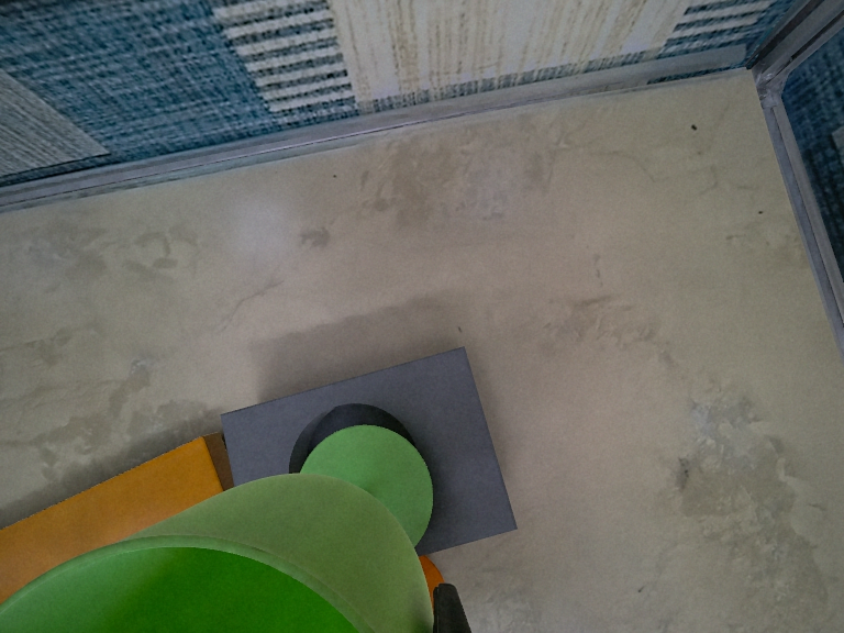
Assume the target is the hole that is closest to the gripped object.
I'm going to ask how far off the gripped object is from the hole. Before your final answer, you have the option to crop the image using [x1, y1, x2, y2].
[120, 293, 460, 633]
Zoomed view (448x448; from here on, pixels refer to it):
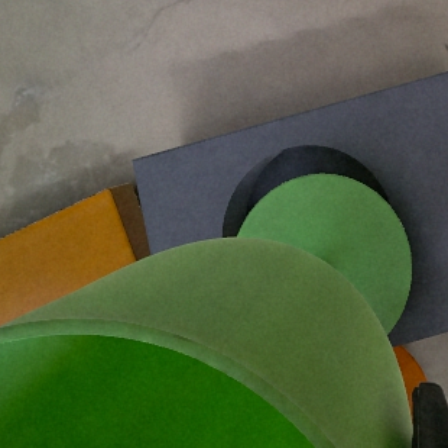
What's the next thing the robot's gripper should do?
Move the gripped object 8.5 mm left and 9.8 mm up in the image. Then slide it straight in.
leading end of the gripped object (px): (321, 266)
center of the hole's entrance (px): (308, 234)
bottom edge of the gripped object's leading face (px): (319, 364)
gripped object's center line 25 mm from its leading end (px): (309, 286)
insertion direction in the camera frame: [0.03, 0.13, 0.99]
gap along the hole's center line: 12.5 mm
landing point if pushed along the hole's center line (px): (326, 257)
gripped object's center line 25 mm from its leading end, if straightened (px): (309, 287)
